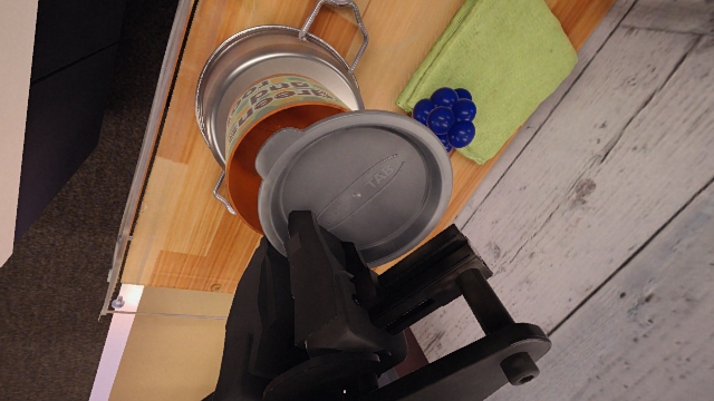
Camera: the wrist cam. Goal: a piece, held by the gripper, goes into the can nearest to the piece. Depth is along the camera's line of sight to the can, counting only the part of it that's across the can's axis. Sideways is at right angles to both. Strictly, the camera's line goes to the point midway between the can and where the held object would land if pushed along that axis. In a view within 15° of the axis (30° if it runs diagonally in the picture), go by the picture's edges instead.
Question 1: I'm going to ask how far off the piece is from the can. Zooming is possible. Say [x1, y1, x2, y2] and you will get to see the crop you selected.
[130, 1, 530, 401]
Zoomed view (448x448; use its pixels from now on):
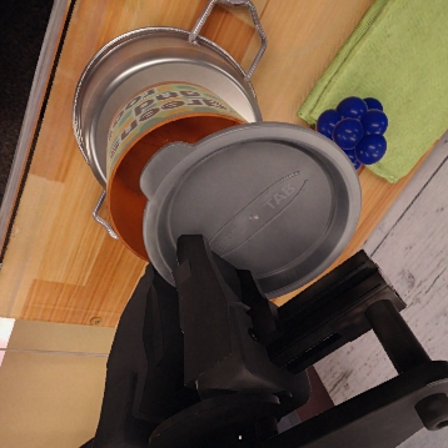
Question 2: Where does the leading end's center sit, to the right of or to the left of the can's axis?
Right
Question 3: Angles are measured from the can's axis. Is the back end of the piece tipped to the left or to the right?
left
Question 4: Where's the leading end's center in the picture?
(253,217)
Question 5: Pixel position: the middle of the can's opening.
(202,201)
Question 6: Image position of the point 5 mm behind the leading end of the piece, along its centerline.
(257,227)
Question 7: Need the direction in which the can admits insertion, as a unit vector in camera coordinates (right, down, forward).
[-0.33, -0.53, 0.78]
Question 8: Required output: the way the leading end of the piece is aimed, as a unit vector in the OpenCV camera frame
[-0.22, -0.59, 0.78]
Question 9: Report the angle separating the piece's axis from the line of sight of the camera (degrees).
38 degrees
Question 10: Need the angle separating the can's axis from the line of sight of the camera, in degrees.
32 degrees
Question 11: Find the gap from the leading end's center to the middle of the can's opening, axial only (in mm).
21.4 mm
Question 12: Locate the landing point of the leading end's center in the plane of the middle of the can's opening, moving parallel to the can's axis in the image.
(234,187)
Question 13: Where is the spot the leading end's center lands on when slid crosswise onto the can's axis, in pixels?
(217,234)
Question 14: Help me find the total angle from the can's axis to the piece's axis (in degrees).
7 degrees
